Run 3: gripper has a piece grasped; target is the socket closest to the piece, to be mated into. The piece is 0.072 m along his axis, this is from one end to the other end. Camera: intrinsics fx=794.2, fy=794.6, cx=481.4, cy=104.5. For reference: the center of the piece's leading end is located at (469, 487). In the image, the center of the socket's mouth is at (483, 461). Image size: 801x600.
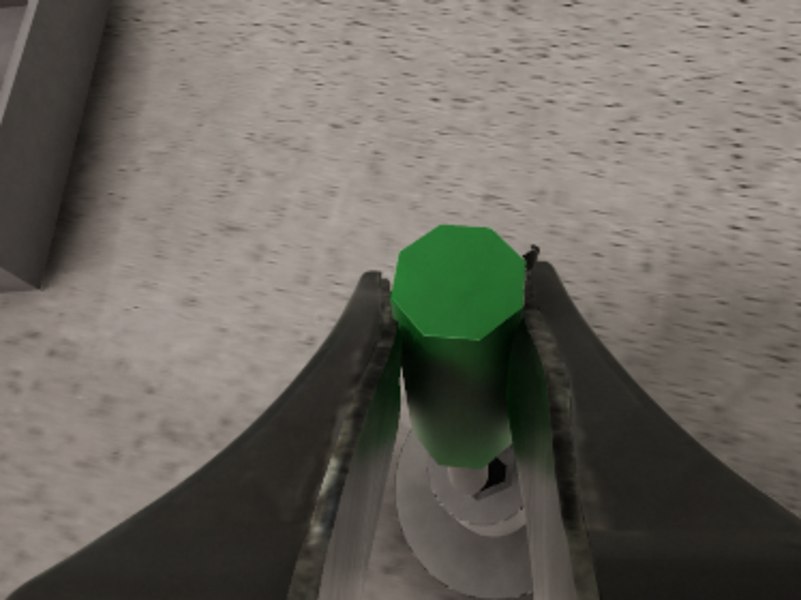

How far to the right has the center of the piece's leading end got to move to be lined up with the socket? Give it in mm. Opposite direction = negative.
2.4

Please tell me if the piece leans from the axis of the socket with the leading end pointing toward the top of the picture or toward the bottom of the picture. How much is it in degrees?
down, 13 degrees

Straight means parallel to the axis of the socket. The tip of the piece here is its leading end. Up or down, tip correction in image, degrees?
Up 13°

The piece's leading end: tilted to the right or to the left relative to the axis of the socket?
left

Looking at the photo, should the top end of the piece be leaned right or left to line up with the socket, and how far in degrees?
Left, 4°

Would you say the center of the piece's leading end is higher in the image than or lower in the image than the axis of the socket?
lower

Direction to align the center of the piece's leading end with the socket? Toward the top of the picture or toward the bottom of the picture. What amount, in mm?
up, 4.9 mm
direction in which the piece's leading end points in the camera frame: [0.01, 0.70, 0.72]
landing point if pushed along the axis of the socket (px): (470, 489)
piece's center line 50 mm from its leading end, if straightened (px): (437, 445)
